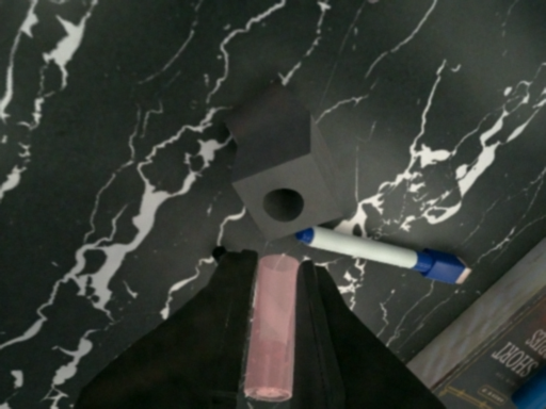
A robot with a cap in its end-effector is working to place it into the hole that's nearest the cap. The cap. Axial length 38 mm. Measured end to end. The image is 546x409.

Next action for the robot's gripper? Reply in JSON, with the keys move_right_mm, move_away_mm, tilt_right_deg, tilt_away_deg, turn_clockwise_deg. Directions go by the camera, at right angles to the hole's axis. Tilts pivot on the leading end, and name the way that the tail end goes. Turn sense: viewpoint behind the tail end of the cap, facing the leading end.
{"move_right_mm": 0.0, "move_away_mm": -2.8, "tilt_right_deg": 1, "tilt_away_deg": -22, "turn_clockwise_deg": 0}
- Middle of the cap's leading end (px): (279, 263)
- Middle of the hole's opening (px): (283, 205)
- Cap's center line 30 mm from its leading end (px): (271, 363)
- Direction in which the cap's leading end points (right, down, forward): [0.08, -0.84, 0.54]
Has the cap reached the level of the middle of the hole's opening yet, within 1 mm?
No
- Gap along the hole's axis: 26 mm
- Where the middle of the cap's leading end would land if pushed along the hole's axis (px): (283, 211)
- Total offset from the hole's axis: 3 mm
